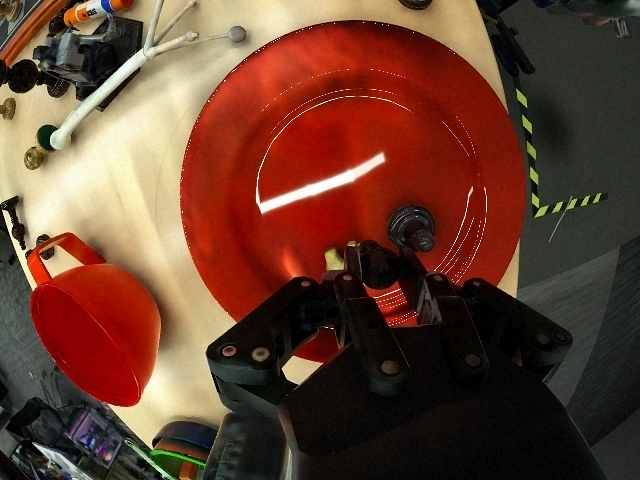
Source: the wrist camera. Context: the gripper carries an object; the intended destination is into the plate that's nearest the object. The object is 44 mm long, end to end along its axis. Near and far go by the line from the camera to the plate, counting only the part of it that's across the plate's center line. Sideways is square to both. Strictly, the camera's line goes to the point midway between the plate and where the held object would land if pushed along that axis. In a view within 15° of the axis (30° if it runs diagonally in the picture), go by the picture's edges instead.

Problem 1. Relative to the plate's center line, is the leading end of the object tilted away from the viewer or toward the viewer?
away
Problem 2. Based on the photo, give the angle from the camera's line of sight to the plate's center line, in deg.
15°
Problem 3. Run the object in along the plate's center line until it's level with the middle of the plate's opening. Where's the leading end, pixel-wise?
(369, 250)
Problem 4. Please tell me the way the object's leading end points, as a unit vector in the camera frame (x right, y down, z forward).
[-0.01, -0.28, 0.96]
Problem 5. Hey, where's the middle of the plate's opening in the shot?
(366, 207)
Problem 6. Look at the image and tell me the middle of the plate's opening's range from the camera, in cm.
18.4 cm
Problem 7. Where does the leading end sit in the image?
(369, 250)
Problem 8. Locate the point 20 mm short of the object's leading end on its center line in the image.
(375, 260)
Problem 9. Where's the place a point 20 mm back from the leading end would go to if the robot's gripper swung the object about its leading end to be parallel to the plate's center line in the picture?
(374, 262)
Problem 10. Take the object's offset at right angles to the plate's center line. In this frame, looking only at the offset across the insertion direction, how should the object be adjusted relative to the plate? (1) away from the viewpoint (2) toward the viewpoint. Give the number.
2
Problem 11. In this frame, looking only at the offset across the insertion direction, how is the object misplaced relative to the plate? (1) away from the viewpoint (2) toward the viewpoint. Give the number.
1
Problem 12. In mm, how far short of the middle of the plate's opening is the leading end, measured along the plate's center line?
1 mm
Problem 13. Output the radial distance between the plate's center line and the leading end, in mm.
31 mm
